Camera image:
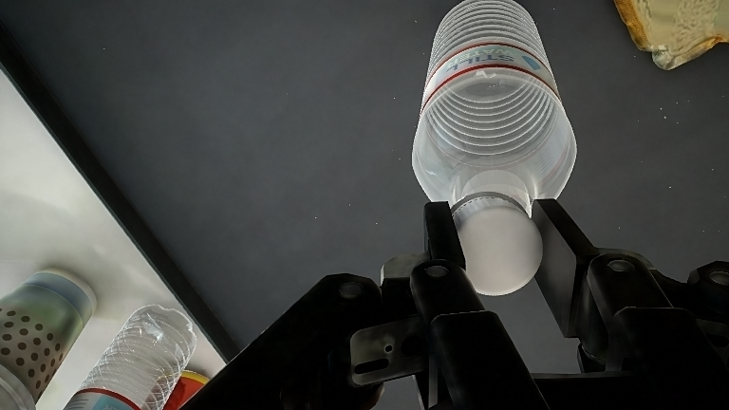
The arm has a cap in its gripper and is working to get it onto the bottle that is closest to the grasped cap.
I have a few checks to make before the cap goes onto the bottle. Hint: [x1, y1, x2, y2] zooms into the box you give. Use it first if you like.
[410, 80, 620, 290]
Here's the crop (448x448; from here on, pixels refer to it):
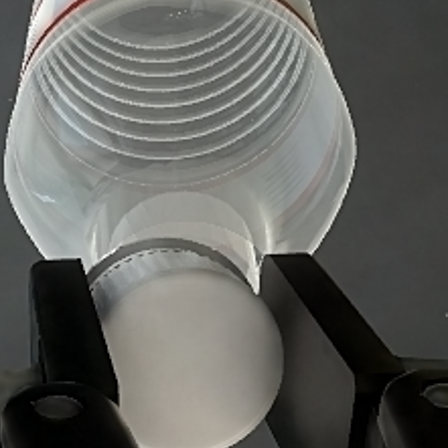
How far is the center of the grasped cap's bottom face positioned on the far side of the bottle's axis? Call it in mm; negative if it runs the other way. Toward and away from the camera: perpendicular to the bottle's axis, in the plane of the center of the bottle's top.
-3.6
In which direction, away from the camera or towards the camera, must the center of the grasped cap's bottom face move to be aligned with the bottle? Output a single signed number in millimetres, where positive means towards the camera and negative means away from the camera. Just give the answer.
-3.6
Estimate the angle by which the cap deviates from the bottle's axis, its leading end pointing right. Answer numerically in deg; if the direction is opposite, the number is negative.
-10
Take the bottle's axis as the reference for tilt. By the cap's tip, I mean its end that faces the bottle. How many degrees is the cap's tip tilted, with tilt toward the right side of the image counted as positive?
-10°
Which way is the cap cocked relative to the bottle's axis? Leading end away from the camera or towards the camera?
away
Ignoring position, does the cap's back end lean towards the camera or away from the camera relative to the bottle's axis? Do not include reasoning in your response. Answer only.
towards
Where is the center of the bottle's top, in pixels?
(183, 299)
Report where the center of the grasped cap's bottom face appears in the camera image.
(160, 332)
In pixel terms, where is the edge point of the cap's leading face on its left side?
(61, 340)
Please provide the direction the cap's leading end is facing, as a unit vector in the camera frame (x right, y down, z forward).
[0.01, -0.21, 0.98]
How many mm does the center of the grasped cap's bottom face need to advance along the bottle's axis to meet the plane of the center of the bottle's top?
13.7 mm
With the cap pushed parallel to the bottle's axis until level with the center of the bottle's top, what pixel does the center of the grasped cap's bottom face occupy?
(158, 280)
